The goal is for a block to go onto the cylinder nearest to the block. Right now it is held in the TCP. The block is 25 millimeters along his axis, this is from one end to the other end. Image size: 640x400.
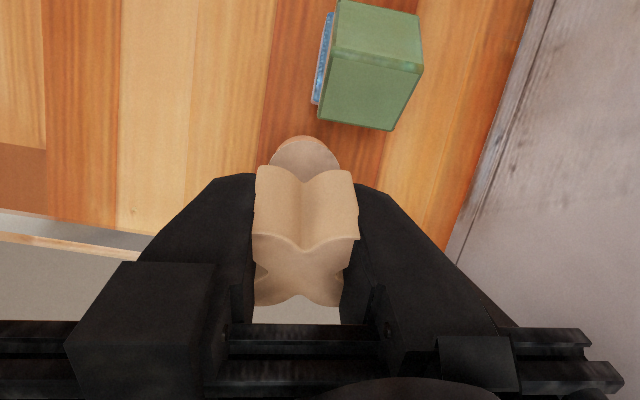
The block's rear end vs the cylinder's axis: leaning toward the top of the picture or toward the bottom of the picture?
Down

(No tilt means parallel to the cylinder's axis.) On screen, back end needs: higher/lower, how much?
Higher, 22°

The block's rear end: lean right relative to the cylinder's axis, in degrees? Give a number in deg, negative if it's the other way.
-1

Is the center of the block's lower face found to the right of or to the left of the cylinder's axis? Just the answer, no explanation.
Left

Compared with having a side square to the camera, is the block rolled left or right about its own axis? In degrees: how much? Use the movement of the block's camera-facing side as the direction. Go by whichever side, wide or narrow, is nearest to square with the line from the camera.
4 deg right

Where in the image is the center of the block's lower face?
(302, 203)

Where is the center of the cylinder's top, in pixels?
(304, 178)

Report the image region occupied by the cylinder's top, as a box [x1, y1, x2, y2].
[265, 140, 341, 214]

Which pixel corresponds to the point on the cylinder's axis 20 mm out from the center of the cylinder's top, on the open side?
(305, 190)

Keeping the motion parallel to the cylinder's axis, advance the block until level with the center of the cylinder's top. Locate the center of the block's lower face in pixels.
(301, 179)

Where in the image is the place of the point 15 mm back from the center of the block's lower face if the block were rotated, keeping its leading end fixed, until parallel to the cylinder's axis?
(302, 221)
